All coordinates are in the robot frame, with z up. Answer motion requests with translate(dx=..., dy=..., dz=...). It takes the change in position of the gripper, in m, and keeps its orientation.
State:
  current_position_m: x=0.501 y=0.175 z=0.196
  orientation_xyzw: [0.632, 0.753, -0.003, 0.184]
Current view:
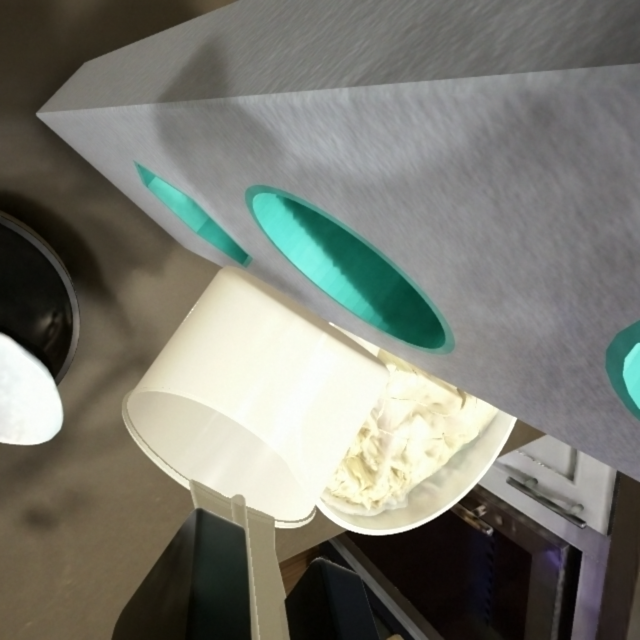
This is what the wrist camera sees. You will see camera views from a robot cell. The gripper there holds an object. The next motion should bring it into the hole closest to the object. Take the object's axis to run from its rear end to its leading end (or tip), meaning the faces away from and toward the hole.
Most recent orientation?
[0.632, 0.753, -0.003, 0.184]
